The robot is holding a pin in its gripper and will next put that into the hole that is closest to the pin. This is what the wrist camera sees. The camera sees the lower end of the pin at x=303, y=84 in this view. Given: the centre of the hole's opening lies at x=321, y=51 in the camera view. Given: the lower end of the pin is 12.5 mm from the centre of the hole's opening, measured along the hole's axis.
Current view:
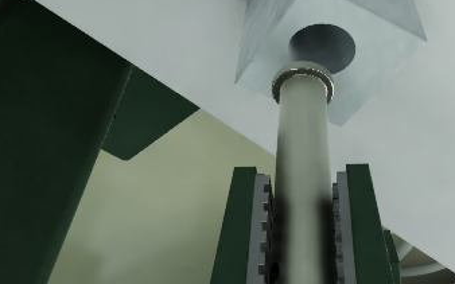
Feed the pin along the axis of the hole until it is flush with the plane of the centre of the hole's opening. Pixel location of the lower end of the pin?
x=302, y=56

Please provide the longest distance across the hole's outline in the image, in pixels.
69

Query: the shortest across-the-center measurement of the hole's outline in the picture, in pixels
52

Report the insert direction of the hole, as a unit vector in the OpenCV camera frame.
[0.02, -0.66, 0.75]

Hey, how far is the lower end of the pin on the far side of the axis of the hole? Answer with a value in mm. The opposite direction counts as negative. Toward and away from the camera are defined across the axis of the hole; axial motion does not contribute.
2.1

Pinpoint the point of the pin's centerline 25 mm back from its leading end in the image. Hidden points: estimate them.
x=303, y=149

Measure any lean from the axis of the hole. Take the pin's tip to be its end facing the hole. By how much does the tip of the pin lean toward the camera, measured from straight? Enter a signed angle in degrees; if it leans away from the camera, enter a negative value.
-3°

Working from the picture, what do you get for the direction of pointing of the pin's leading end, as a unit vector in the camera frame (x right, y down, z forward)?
[0.03, -0.61, 0.79]
